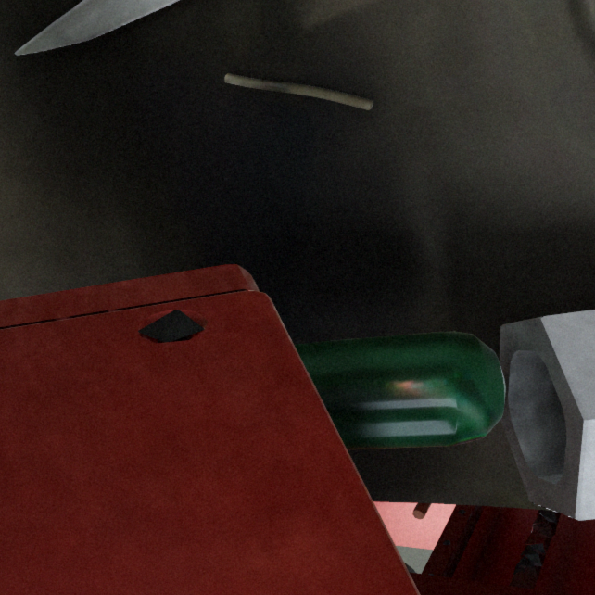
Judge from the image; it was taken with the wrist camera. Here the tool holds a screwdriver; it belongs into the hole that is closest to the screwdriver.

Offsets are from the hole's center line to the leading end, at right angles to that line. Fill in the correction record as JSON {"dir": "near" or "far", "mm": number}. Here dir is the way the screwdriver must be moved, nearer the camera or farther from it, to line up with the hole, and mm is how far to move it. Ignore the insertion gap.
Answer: {"dir": "near", "mm": 3.9}
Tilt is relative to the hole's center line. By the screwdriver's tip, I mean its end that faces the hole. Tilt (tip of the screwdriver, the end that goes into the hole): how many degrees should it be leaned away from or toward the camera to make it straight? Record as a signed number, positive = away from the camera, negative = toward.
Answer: 5°
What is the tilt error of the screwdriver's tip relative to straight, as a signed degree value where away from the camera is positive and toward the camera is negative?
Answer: -5°
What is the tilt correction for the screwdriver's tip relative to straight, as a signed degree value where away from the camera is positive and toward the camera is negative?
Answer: +5°
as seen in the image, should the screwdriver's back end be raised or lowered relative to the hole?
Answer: it should be lowered.
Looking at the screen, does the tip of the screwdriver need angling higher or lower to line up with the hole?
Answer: Higher
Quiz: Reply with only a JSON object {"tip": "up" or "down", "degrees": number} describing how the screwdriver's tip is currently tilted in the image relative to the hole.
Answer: {"tip": "down", "degrees": 4}
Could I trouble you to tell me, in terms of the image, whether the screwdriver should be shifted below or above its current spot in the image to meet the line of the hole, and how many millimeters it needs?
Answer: Below, 7.6 mm
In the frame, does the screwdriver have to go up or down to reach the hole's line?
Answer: It has to go down in the frame.
